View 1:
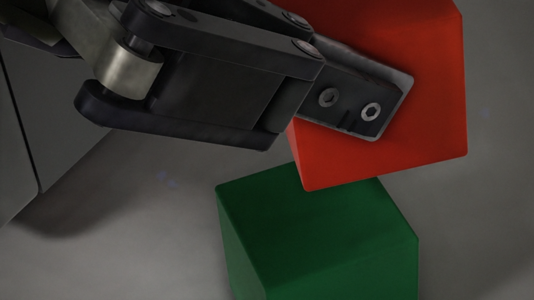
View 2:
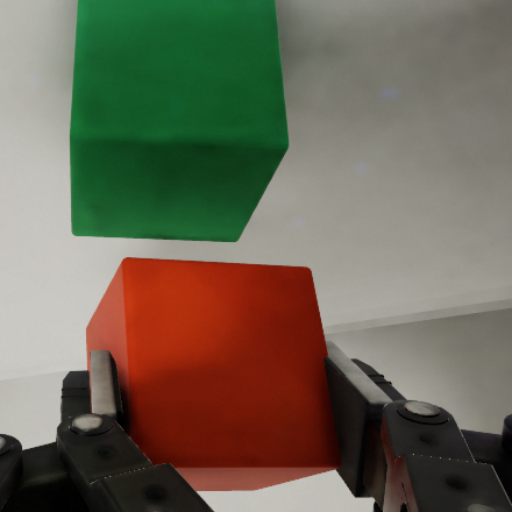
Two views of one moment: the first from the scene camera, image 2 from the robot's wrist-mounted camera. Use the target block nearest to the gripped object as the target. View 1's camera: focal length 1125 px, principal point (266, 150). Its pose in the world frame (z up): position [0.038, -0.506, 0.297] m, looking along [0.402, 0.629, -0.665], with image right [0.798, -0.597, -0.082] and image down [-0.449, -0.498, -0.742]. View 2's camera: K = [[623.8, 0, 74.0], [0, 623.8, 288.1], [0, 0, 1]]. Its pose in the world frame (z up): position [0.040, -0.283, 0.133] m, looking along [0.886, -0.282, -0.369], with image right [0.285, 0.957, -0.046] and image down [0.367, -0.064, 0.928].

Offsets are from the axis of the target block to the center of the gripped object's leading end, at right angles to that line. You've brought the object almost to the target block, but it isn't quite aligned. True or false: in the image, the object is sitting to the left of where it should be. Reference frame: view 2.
False

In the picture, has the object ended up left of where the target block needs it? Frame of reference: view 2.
No

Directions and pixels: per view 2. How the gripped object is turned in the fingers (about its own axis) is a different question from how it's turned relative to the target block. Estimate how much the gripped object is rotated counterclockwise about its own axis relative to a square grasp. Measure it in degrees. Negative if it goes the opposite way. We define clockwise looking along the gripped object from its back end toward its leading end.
-13
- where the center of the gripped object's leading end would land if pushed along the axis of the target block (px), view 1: (368, 171)
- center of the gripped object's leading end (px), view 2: (187, 298)

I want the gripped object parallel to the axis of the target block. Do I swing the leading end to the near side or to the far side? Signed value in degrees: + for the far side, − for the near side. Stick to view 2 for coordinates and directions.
-1
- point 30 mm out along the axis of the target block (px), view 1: (307, 138)
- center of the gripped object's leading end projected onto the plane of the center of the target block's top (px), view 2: (185, 239)
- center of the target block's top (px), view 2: (165, 199)
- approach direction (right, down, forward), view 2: [0.05, -0.93, 0.37]

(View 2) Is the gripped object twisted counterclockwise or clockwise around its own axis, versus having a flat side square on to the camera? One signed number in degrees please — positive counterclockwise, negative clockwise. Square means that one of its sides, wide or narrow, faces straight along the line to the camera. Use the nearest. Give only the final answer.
-21
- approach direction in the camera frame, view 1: [0.08, 0.74, 0.66]
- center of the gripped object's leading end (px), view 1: (367, 127)
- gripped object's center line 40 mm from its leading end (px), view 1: (354, 17)
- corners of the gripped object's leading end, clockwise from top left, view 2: (122, 254), (312, 264), (234, 331), (84, 326)
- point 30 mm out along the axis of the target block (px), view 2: (166, 307)

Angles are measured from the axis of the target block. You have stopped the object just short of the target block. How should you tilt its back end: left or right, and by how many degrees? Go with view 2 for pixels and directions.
Left, 5°

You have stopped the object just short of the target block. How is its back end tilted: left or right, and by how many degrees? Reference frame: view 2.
Right, 5°

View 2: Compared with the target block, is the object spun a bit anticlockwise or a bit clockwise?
clockwise

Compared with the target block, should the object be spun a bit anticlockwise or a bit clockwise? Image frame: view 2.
anticlockwise
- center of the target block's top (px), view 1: (313, 210)
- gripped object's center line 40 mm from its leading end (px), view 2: (202, 442)

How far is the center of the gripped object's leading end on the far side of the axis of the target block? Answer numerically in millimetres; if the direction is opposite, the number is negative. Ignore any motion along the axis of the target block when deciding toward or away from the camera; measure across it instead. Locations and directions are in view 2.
23.9

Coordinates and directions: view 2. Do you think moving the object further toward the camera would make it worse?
No
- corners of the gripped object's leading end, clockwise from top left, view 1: (274, 99), (421, 66), (469, 157), (305, 194)
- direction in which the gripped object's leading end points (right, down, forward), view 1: [0.14, 0.77, 0.62]

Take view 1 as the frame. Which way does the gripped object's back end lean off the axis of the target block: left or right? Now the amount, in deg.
left, 4°

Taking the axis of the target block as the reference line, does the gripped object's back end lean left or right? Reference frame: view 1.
left
